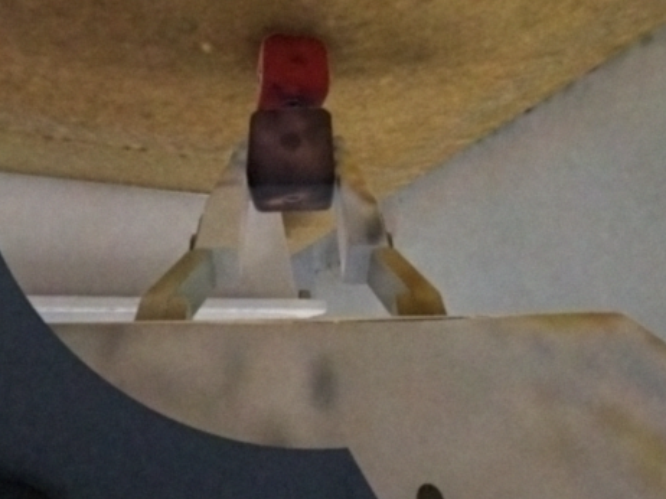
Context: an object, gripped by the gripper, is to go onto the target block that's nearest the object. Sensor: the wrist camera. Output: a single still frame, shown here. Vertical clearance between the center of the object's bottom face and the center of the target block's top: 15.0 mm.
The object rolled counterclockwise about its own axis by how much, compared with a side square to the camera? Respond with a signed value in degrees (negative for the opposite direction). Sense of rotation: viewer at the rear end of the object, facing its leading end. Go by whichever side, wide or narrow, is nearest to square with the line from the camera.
2.2
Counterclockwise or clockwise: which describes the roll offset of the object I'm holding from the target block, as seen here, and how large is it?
Counterclockwise, 12.4°.
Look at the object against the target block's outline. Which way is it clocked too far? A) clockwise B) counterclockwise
B
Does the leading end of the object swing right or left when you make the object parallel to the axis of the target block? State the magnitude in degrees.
Left, 1.0°
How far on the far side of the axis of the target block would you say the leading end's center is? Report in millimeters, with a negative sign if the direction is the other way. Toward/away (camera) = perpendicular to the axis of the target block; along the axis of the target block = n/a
-5.4
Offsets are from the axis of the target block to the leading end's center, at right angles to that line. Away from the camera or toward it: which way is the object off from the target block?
toward
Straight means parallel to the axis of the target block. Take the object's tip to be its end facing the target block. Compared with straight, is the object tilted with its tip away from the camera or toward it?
It's tilted with its tip away from the camera.
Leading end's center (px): [292, 126]
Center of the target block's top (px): [291, 104]
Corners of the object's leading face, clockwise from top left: [250, 106], [330, 104], [327, 143], [259, 144]
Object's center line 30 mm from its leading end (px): [292, 186]
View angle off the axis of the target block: 58.7°
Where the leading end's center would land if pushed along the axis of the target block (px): [291, 99]
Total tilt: 2.9°
